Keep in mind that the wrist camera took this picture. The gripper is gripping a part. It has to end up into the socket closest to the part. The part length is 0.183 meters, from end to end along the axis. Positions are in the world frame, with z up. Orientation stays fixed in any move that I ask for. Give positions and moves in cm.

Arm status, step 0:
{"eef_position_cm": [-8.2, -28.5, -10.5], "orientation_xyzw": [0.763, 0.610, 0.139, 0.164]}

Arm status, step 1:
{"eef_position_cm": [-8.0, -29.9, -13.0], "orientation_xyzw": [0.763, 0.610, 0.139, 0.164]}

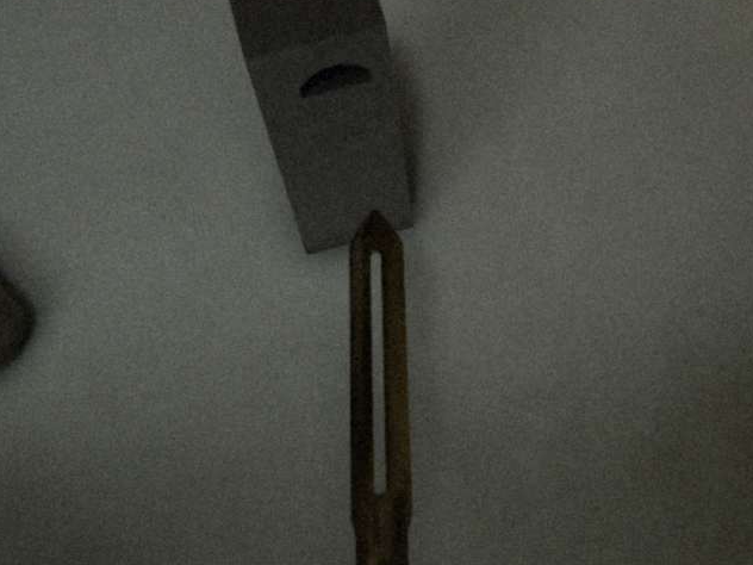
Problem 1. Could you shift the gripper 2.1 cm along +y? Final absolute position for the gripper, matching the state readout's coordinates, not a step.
[-8.0, -27.8, -13.0]
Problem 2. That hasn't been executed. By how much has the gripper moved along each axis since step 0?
[0.2, -1.4, -2.5]
